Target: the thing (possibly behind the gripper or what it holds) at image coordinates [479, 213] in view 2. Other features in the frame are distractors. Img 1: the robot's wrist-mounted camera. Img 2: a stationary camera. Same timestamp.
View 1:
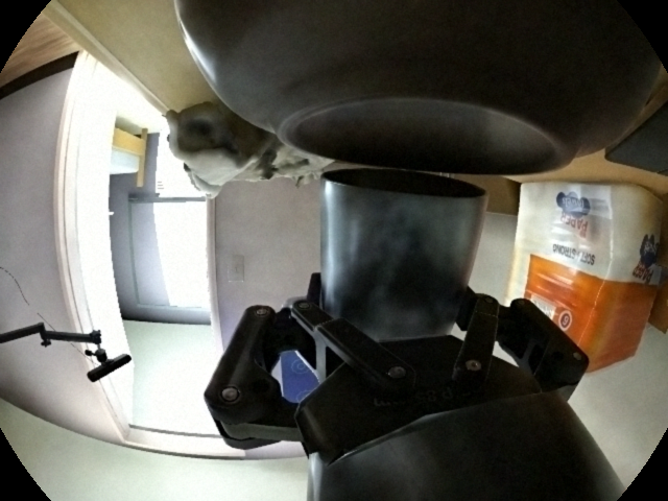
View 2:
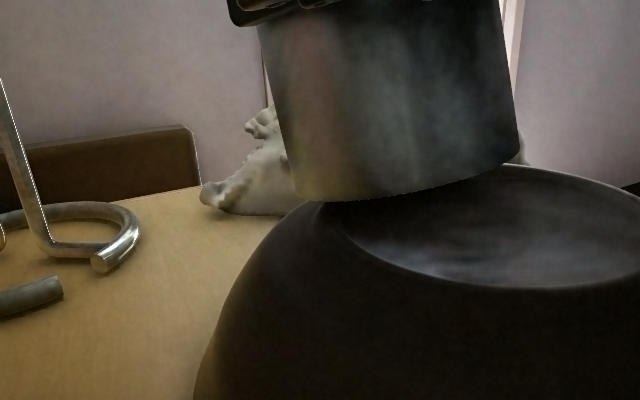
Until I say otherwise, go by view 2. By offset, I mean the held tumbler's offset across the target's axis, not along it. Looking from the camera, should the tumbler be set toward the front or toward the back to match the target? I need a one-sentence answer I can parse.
It should be set toward the front.

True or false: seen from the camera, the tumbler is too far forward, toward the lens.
False

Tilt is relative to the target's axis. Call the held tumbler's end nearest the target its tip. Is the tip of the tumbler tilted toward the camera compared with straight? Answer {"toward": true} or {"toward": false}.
{"toward": true}

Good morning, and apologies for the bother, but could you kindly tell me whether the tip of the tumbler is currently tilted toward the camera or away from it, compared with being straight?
Toward

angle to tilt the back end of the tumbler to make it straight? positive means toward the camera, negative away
+5.7°

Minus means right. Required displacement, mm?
-27.1 mm

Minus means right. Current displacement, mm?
27.1 mm

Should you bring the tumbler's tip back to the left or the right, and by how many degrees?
The left, 12.3°
